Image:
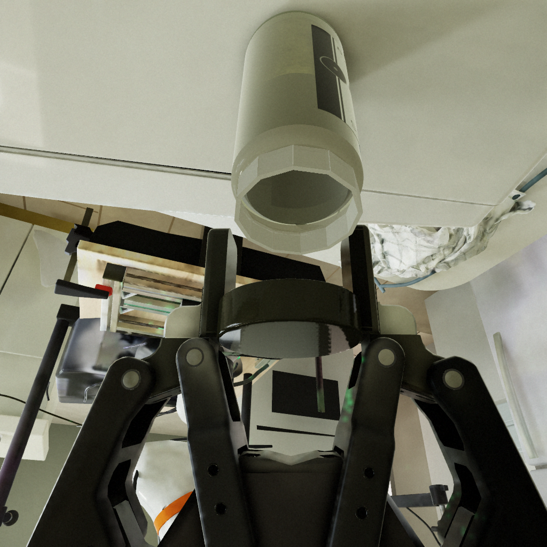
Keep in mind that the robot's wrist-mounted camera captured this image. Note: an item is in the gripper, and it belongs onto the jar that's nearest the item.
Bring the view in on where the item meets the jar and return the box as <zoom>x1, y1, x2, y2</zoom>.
<zoom>150, 30, 480, 360</zoom>
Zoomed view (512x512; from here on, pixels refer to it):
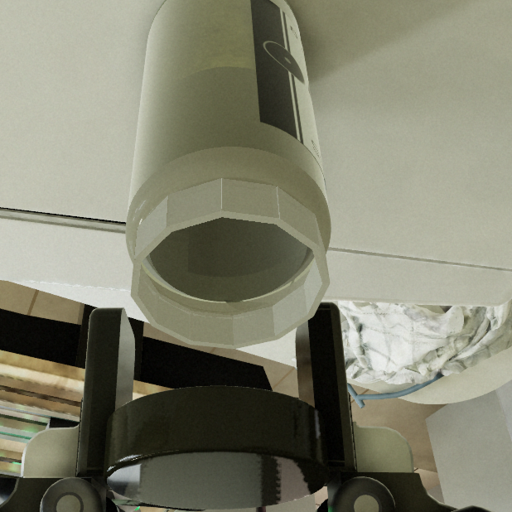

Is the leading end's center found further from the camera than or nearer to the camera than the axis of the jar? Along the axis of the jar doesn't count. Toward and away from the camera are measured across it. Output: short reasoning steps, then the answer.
Leading end at (214, 429), jar at (228, 289)
Gap along the axis ≈ 19.1 mm
Pushed straight on, it lands at (214, 355)
Its miss has a component of 65.5 px further from the camera
Scale that way ≈ 3.02 px/mm
Offset = 65.5 / 3.02 = 21.7 mm
Answer: Further

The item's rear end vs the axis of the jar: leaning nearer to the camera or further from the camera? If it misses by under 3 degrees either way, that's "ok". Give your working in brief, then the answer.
If it were straight, the item would be seen about 61° from end-on
It's seen about 70° from end-on
Its rear end leans 70 - 61 = 9° further from the camera, so its leading end points nearer to the camera
Answer: Further

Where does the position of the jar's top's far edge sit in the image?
(228, 348)

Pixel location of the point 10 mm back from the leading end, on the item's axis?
(215, 476)

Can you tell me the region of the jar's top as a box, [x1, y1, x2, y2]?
[130, 212, 328, 347]

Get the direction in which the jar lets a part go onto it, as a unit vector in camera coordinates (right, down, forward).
[0.02, -0.83, 0.56]

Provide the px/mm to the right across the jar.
5.1
